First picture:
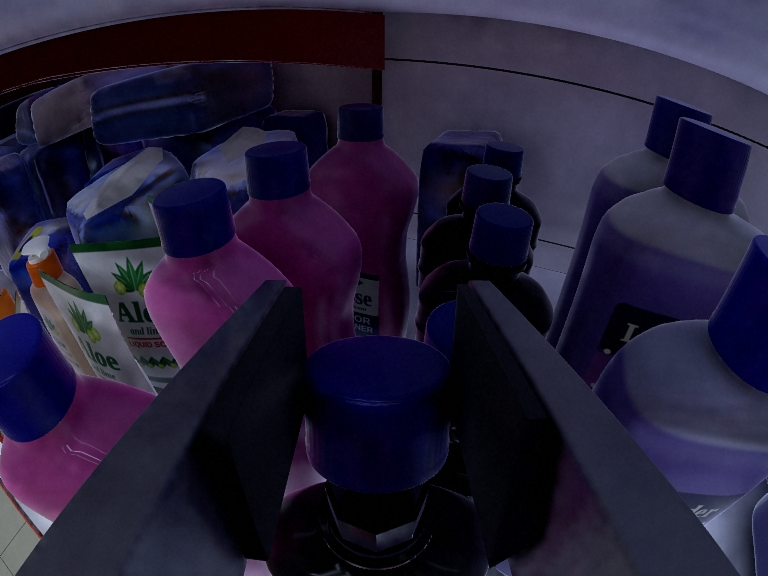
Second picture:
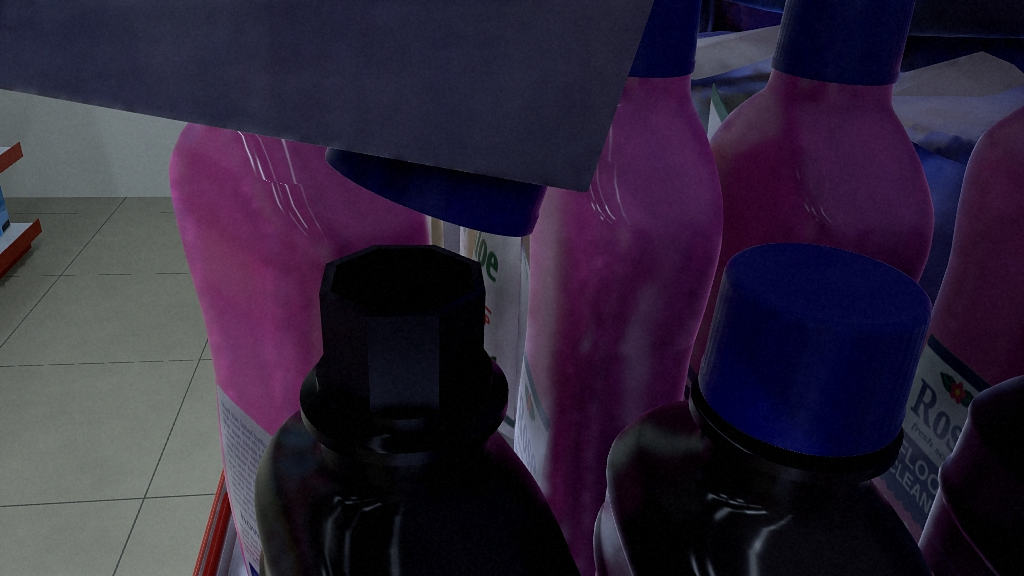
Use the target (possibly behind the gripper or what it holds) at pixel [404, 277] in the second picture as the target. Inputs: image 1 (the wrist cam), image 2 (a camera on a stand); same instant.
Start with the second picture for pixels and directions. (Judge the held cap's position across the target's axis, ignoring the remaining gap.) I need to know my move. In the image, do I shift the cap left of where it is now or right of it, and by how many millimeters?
Left of it, 4 mm
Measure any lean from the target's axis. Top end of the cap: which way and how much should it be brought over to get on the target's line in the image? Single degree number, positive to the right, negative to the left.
-19°
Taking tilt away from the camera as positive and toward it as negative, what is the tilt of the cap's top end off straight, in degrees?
+9°
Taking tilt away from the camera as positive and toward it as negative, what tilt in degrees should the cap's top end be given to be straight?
-9°
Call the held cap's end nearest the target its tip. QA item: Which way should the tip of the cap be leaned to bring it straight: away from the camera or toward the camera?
The tip should be leaned 9° away from the camera.
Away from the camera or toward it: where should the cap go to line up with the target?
Toward it
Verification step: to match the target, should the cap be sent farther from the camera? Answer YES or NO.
NO
